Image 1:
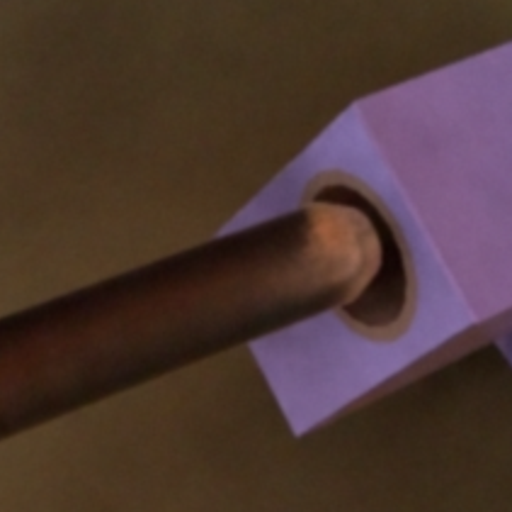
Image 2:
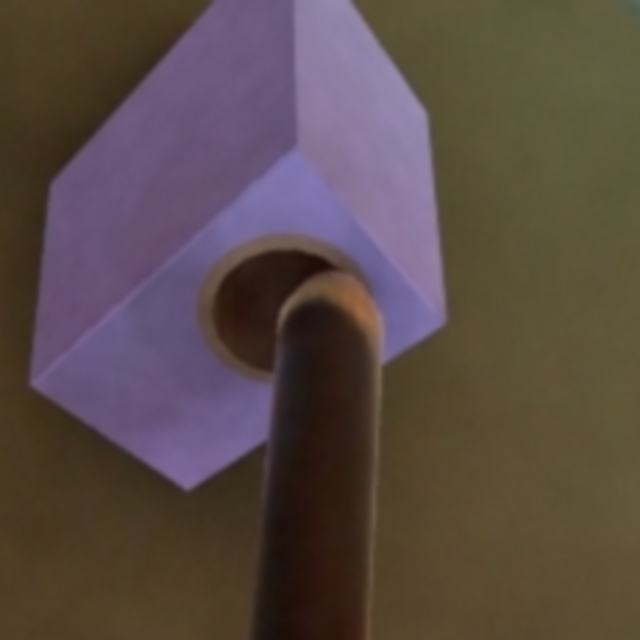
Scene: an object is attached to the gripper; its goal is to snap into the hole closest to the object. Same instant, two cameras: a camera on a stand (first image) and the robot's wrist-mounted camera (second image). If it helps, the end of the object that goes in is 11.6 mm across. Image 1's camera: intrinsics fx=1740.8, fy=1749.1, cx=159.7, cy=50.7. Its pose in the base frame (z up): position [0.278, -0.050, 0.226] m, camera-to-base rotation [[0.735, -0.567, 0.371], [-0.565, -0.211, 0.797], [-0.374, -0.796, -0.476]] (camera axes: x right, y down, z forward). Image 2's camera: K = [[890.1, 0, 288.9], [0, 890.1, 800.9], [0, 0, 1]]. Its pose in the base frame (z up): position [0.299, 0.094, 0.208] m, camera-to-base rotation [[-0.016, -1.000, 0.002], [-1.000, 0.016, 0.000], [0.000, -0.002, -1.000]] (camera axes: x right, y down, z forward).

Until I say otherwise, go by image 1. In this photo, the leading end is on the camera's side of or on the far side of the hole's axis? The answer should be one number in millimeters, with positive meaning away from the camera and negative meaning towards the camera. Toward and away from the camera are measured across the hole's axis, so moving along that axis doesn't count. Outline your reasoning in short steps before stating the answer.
Image 1: leading end at [360, 240], hole at [355, 256]
Image 2: leading end at [332, 301], hole at [285, 316]
Let g be the gap along the axis, d the offset away from image 1's camera, and s the offset downward in image 1
s ≈ -1.3 mm
In image 1 it looks -1.2 mm out along the axis: 0.83 g + 0.56 d = -1.2
In image 2 it looks 5.3 mm across the axis (right is positive): -0.85 d + 0.53 s = 5.3
Solving: g = 3.3 mm, d = -7.0 mm
=> -7.0

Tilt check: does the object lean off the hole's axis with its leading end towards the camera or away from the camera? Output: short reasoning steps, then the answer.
Leading end at [360, 240]
30 mm back along its center line: [127, 330]
If it were straight, that would be at [139, 336]
The difference has a component of 10.0 px away from the camera
At about 4.32 px/mm, that's 10.0 / 4.32 = 2.3 mm
Its back end leans asin(2.3 / 30) = 4° that way, so its leading end points towards the camera
=> Towards

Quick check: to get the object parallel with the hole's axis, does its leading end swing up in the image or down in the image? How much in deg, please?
Up, 2°

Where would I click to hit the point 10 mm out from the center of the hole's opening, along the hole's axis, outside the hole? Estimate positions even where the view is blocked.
[288, 285]

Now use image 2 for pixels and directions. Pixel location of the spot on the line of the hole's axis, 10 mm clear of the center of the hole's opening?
[286, 382]

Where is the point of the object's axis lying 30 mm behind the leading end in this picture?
[316, 527]

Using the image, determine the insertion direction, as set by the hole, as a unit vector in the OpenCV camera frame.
[-0.01, -0.94, 0.33]

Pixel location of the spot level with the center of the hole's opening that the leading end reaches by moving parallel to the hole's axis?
[331, 279]

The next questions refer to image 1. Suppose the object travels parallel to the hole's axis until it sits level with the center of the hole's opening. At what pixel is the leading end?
[382, 231]
